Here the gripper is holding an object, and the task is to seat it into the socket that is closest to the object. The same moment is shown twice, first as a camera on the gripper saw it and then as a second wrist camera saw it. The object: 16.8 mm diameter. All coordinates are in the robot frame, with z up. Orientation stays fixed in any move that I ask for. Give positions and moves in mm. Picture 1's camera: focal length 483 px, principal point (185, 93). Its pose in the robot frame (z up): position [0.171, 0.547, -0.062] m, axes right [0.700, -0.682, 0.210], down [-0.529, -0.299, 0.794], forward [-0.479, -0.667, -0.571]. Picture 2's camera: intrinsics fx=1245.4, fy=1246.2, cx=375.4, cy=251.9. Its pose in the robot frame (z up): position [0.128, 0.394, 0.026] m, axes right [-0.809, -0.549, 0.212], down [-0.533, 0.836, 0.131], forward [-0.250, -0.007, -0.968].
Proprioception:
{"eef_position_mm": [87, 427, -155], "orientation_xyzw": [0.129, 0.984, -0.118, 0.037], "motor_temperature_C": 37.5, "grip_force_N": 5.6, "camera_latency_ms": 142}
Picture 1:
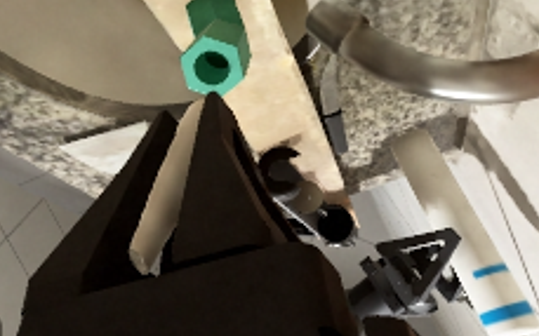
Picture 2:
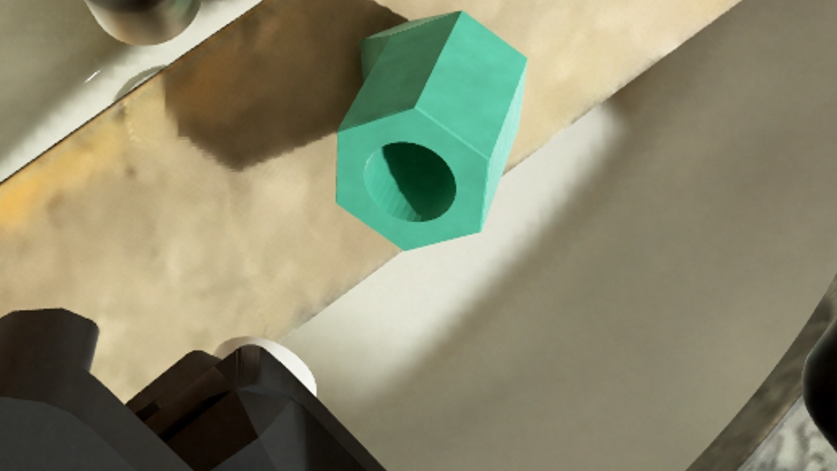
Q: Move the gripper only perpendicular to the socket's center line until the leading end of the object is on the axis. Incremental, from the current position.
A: [-9, 4, -2]

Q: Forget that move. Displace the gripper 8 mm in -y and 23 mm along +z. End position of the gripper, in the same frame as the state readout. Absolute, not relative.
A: [87, 419, -132]
